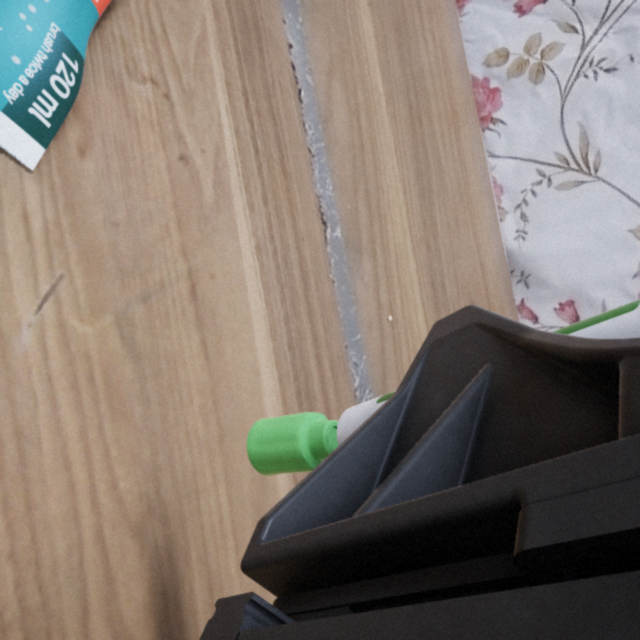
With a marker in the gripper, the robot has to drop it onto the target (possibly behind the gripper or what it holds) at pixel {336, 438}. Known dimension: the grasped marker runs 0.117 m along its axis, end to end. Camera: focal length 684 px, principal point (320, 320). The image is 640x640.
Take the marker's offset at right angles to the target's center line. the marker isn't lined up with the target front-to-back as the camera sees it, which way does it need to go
back, away from the camera

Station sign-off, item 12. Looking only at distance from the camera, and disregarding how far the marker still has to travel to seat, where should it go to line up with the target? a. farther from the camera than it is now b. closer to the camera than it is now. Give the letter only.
a

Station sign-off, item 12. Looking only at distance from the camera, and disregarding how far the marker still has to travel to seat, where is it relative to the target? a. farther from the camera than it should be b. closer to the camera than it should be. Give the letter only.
b

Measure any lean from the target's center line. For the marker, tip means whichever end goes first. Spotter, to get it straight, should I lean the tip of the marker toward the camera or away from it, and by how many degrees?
Toward the camera, 12.2°

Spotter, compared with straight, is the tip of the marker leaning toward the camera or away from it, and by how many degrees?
Away from the camera, 12.2°

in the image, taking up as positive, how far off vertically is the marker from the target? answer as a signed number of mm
-0.9 mm

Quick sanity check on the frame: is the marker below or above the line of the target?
Below

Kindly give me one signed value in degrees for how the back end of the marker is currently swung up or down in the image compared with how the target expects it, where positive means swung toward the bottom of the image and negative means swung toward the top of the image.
-7.1°

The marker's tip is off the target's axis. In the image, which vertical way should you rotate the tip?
Up
